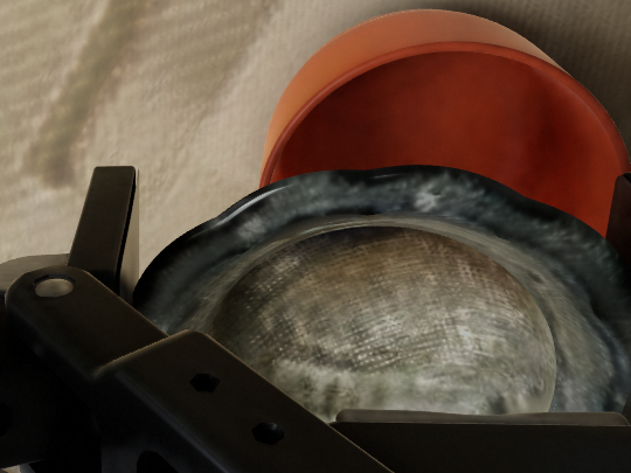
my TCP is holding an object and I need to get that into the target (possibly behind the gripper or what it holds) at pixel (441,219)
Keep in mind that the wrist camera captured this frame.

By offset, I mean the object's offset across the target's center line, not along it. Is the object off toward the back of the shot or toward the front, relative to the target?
Toward the back
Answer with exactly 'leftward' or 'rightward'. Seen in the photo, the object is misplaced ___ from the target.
leftward
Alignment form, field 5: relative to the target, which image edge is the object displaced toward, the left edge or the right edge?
Left edge
